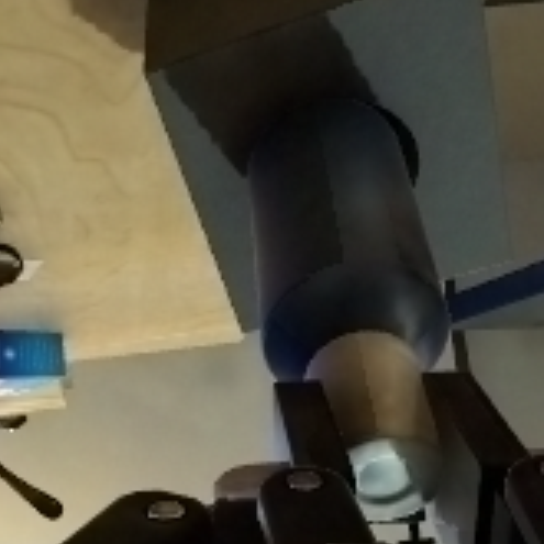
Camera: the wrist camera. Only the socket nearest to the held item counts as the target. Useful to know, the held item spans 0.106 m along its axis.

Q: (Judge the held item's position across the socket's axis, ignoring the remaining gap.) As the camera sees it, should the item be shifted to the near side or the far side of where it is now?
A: the far side
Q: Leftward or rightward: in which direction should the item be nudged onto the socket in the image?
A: Rightward
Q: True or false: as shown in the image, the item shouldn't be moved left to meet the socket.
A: True
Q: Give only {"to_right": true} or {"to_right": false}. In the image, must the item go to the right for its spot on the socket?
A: {"to_right": true}
